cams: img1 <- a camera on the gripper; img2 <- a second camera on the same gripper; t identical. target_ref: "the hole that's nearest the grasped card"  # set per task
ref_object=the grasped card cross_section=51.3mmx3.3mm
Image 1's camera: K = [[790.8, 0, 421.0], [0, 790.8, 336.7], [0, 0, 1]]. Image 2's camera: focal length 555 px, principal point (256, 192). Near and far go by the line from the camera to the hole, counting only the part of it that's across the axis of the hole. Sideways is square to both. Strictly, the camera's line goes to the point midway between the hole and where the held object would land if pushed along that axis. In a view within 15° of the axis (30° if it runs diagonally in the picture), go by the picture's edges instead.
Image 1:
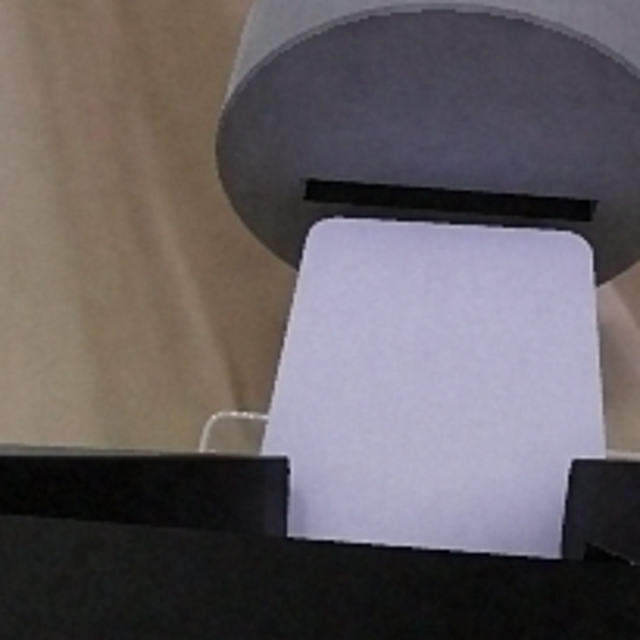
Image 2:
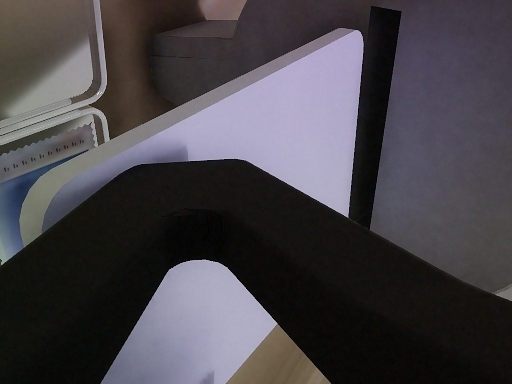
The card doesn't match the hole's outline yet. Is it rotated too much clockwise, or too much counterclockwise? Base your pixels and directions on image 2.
It's rotated too much counterclockwise.
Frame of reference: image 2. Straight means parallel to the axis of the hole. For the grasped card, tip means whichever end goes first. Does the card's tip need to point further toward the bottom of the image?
Yes
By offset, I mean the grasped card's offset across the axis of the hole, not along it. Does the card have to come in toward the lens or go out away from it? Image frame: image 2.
in
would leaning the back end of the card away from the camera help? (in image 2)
yes
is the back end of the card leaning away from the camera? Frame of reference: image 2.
no
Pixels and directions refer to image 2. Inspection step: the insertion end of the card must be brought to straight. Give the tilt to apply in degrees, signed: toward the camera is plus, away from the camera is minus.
4.8°
